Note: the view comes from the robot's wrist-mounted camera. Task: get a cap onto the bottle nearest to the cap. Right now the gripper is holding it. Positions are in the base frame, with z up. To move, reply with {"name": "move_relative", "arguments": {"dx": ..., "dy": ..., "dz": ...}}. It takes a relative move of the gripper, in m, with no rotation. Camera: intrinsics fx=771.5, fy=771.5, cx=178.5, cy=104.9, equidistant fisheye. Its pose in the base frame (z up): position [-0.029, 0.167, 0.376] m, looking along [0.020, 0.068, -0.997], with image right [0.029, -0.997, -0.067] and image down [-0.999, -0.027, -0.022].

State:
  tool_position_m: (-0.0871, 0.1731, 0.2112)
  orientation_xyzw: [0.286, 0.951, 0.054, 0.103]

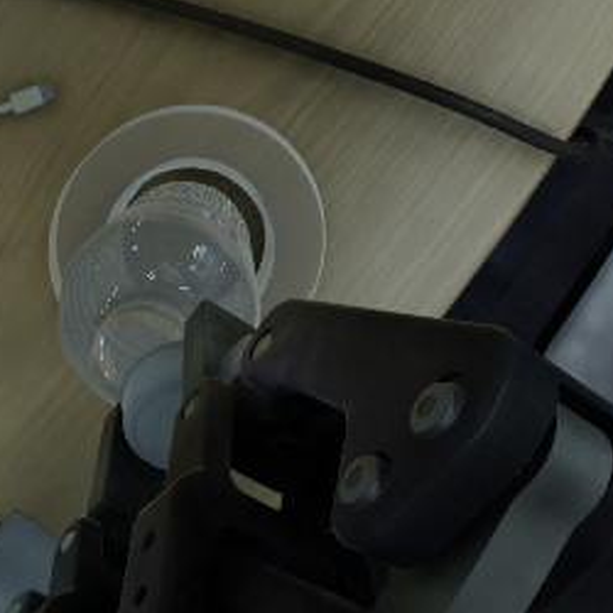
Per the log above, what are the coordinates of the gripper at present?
(-0.0871, 0.1731, 0.2112)

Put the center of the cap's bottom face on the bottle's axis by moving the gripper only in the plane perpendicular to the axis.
{"name": "move_relative", "arguments": {"dx": -0.0013, "dy": 0.0132, "dz": 0.0000}}

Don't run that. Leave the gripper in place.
{"name": "move_relative", "arguments": {"dx": 0.0000, "dy": 0.0000, "dz": 0.0000}}

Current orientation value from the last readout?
[0.286, 0.951, 0.054, 0.103]
